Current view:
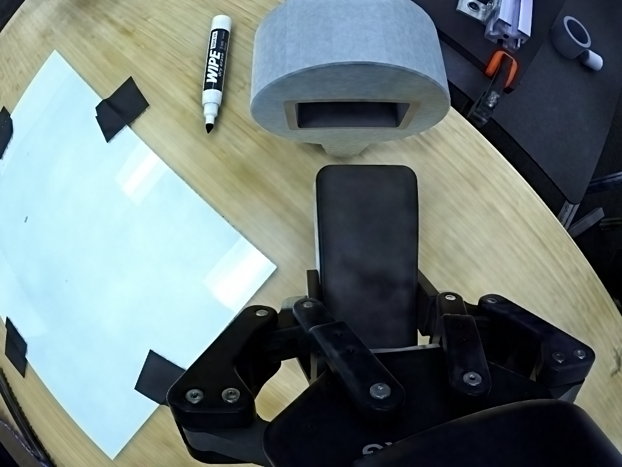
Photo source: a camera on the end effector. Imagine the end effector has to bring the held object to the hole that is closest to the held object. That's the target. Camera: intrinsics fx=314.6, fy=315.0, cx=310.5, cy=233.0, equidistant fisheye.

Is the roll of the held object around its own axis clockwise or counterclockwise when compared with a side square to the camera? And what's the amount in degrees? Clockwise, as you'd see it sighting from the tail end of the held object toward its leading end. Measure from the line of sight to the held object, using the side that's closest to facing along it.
10° clockwise
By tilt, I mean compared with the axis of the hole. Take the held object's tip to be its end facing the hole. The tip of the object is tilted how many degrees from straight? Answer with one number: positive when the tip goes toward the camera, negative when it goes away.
-2°
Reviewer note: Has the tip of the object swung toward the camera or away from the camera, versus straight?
The tip has swung 2° away from the camera.
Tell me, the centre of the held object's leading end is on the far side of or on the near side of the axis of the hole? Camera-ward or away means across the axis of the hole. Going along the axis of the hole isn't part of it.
Far side
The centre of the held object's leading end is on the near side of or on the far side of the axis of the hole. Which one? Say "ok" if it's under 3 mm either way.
Far side
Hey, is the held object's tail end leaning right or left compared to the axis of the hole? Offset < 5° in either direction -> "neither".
neither
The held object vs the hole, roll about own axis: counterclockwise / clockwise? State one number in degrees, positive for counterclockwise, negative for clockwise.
-3
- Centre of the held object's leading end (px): [362, 169]
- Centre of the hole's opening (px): [351, 115]
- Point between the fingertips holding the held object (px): [362, 283]
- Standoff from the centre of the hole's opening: 27.5 mm
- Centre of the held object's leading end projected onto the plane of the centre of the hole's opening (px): [360, 121]
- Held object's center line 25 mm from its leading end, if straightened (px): [364, 216]
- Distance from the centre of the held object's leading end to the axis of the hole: 10.7 mm
